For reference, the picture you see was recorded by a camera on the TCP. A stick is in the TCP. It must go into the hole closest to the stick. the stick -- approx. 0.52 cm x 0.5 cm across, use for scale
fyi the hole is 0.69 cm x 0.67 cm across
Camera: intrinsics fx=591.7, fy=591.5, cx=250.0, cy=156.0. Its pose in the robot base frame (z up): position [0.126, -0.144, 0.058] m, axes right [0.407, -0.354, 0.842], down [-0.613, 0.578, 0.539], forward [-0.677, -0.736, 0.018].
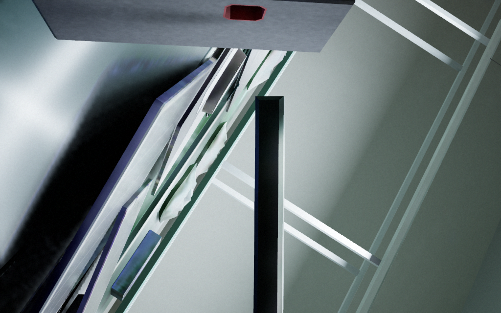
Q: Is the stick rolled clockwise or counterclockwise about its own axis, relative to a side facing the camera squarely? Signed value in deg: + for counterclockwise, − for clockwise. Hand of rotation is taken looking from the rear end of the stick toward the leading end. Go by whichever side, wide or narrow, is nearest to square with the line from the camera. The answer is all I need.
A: 6

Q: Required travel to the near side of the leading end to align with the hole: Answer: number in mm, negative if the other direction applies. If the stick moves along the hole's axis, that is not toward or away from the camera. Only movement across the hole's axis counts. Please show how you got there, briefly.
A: Leading end at [270, 96], hole at [244, 13]
Gap along the axis ≈ 14.7 mm
Pushed straight in, it lands at [271, 21]
Its miss has a component of 8.2 px to the far side
Scale that way ≈ 2.07 px/mm
Offset = 8.2 / 2.07 = 4.0 mm
=> 4.0

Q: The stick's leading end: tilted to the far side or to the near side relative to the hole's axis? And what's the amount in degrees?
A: near side, 9°

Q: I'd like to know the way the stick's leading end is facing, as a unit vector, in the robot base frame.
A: [0.62, -0.58, -0.53]

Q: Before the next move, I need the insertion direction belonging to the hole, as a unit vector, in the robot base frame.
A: [0.51, -0.69, -0.52]

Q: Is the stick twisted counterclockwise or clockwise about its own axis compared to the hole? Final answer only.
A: counterclockwise

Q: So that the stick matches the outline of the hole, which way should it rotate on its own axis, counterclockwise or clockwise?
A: clockwise

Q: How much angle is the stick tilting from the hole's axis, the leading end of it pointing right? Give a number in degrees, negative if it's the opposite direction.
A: 0

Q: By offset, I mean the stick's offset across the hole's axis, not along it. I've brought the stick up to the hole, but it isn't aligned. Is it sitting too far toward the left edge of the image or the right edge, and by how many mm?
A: The right edge, 5.0 mm

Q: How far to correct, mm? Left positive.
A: 5.0 mm

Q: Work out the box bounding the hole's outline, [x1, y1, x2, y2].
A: [225, 5, 264, 20]

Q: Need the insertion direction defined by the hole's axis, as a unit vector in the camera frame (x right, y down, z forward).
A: [0.01, -0.99, 0.15]

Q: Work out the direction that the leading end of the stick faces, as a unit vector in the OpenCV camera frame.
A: [0.01, -1.00, 0.00]

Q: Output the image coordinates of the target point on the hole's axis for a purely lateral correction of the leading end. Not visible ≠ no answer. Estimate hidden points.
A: [243, 91]

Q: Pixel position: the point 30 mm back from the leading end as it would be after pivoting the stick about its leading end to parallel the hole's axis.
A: [269, 261]

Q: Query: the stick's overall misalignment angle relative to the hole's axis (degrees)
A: 9°

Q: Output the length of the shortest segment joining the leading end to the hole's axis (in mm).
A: 6.4 mm
